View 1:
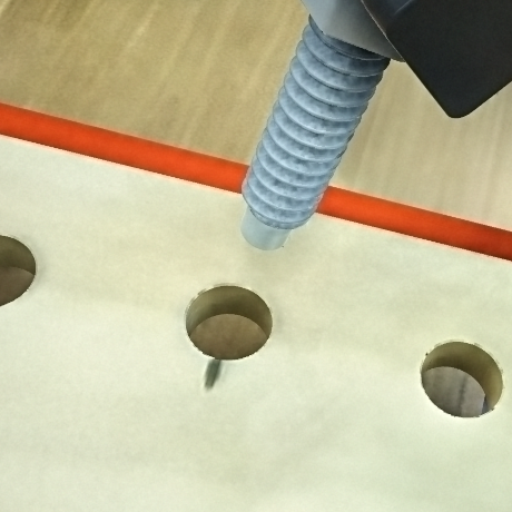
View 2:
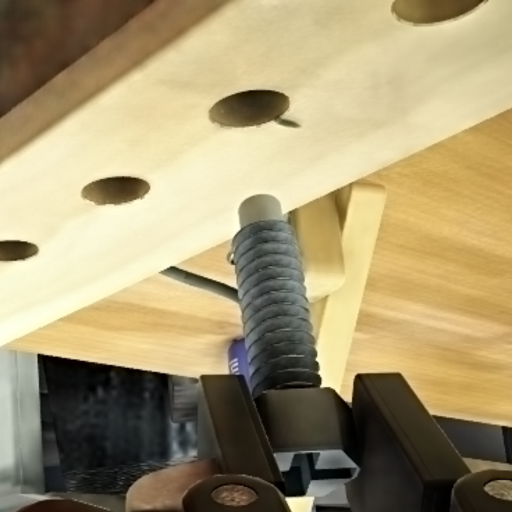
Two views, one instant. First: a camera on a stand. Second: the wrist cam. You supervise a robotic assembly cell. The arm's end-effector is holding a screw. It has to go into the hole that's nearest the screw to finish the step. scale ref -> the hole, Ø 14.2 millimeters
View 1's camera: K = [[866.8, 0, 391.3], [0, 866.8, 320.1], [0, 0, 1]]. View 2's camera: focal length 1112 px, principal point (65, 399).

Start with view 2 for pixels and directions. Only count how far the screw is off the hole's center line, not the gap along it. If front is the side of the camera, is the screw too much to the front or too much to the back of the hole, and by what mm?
Too much to the front, 6 mm.
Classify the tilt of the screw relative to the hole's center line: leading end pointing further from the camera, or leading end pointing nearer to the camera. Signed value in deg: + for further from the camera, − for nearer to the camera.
16
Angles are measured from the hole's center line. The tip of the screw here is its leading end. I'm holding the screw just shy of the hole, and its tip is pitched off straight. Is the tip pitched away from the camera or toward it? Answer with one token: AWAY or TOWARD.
AWAY
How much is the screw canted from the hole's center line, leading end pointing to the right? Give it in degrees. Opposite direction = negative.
-2
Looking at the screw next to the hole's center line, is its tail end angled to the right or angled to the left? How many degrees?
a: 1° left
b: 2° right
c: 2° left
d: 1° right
b
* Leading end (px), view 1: (262, 233)
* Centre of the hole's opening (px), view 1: (229, 321)
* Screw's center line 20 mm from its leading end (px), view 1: (305, 137)
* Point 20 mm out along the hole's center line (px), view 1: (231, 255)
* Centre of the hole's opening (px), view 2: (249, 110)
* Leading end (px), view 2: (258, 206)
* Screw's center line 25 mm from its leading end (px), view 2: (277, 328)
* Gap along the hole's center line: 21 mm
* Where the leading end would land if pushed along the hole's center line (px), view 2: (247, 95)
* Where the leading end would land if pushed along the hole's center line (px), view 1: (257, 304)
